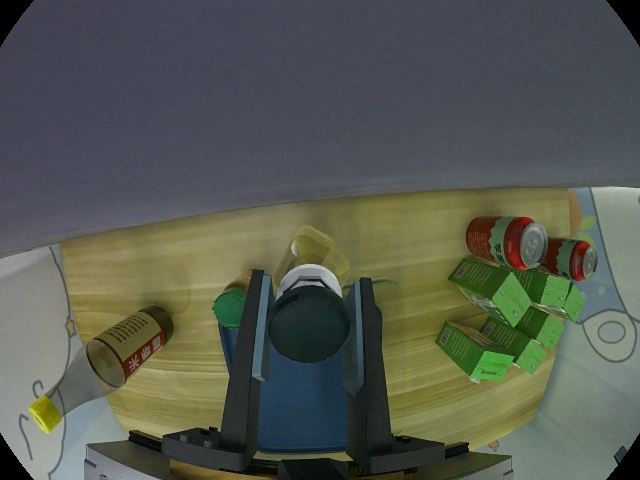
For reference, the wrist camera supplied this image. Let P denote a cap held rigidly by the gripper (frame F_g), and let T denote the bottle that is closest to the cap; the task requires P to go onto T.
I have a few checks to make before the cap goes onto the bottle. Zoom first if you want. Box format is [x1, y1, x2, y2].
[240, 270, 380, 410]
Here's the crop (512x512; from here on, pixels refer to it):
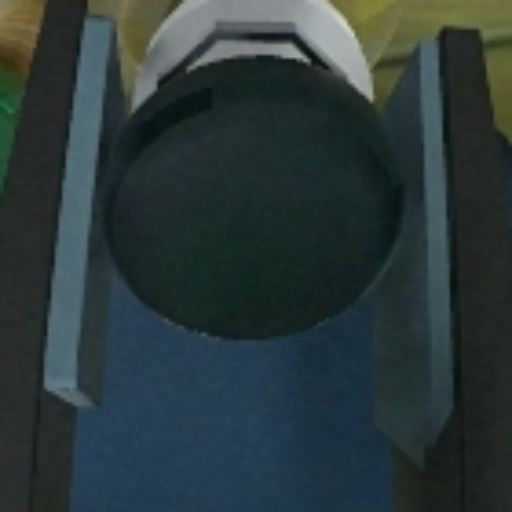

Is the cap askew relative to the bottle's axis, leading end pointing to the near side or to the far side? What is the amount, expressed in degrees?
Near side, 4 deg

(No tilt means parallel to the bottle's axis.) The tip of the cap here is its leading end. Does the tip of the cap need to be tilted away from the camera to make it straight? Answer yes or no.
yes

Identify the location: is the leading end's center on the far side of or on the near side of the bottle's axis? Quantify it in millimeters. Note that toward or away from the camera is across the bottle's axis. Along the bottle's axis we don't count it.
0 mm
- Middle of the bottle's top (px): [253, 124]
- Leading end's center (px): [252, 188]
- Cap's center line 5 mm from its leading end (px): [253, 210]
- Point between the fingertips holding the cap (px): [255, 81]
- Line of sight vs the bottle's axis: 20 deg
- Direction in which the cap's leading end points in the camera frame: [-0.06, -0.17, 0.98]
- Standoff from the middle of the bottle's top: 20 mm
